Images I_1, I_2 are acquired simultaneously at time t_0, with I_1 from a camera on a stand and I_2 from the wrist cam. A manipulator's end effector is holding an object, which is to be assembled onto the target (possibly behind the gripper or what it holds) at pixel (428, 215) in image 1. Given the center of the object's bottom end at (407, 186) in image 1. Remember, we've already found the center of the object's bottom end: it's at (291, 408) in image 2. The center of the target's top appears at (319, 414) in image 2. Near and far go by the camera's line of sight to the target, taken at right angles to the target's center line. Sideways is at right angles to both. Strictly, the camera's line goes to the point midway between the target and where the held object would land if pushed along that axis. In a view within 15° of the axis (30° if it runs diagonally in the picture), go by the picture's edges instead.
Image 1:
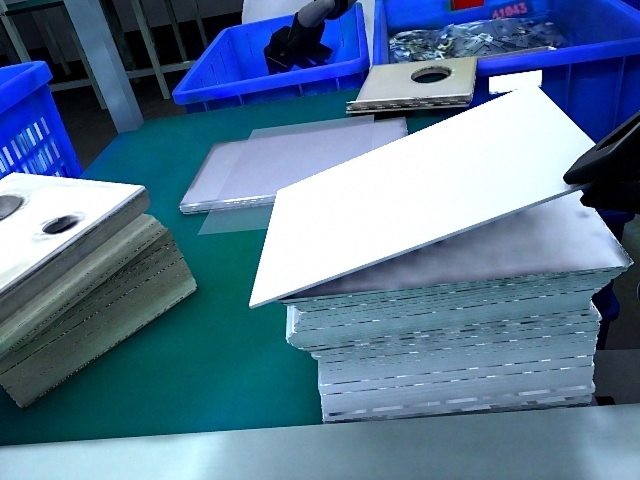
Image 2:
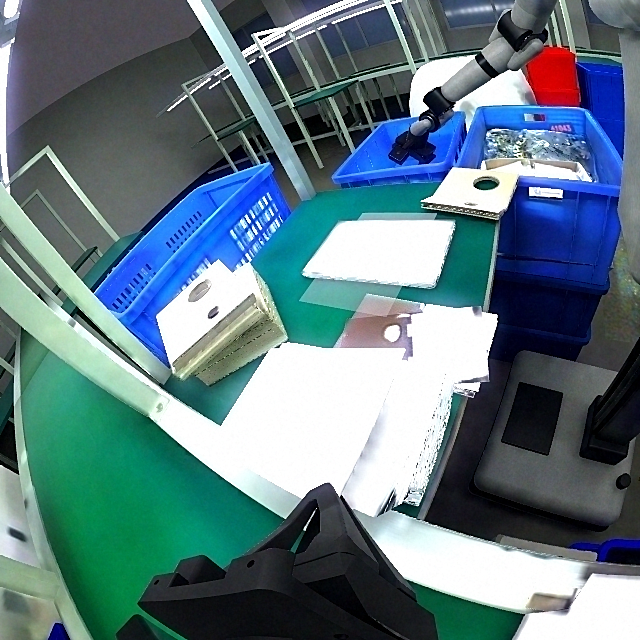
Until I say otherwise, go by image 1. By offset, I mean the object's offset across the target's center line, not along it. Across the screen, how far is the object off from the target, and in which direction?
9 mm to the left
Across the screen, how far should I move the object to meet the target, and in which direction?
9 mm to the right
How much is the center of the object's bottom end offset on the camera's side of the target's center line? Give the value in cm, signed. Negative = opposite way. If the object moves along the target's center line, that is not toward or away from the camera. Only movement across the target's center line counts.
1.0
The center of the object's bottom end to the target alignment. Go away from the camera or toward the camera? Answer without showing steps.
Away
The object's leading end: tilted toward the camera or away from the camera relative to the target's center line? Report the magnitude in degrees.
Toward, 1°
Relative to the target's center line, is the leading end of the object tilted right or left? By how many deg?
Right, 16°
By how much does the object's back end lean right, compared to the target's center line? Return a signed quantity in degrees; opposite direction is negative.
-16
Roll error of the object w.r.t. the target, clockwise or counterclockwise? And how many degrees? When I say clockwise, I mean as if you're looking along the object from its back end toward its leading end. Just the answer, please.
Counterclockwise, 1°
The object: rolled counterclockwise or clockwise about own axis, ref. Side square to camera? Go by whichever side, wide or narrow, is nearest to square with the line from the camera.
Clockwise
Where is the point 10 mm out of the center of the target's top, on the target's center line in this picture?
(426, 198)
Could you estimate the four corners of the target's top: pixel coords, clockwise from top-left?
(292, 183), (553, 148), (634, 265), (266, 302)
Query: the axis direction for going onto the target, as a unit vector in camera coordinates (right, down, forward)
[0.18, 0.82, 0.54]
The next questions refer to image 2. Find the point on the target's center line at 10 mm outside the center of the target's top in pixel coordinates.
(314, 408)
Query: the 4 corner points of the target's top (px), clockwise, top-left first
(283, 341), (436, 374), (377, 519), (223, 439)
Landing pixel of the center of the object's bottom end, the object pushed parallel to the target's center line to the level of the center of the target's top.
(305, 420)
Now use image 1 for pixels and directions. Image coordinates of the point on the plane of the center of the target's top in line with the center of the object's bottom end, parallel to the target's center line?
(411, 227)
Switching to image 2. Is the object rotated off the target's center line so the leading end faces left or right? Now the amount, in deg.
Right, 3°
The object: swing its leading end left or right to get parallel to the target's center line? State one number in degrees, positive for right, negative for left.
-3
